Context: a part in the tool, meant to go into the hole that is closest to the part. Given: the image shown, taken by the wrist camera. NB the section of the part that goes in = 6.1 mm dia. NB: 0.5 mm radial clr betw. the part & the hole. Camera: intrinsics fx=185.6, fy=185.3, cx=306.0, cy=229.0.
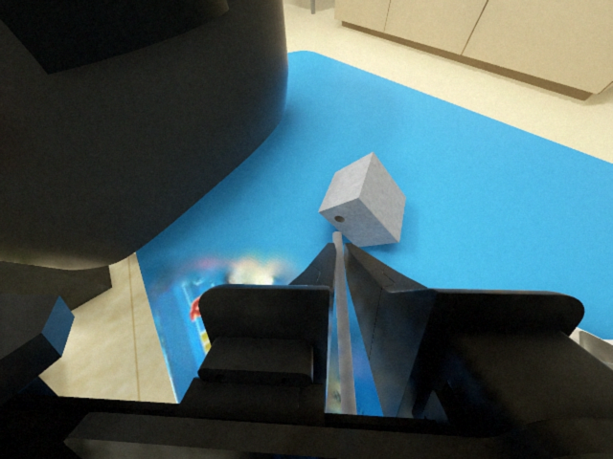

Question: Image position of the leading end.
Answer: (337, 233)
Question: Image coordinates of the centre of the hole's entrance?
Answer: (339, 219)
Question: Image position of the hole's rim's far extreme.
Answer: (338, 221)
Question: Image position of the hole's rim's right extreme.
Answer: (344, 220)
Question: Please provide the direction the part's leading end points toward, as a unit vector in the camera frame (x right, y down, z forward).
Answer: [0.03, -0.82, 0.57]
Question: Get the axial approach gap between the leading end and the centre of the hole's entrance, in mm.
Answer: 8.9
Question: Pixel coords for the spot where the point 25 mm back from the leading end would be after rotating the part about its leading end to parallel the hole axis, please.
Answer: (325, 267)
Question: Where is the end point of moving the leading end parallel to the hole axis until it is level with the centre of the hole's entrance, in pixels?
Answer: (340, 222)
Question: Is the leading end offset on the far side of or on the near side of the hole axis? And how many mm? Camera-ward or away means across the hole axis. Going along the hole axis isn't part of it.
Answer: 3.9 mm to the far side
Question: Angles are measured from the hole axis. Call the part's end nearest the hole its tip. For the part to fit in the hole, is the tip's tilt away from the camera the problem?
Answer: Yes
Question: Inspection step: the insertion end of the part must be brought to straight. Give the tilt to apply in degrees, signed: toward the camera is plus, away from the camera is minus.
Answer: 5.3°
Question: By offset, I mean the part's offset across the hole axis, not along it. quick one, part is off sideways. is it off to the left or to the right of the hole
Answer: to the right
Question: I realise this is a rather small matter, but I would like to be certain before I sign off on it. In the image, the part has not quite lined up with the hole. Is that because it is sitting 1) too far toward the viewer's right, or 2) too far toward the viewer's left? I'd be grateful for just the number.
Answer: 1
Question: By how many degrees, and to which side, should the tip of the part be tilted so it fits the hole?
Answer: 18.9° to the right
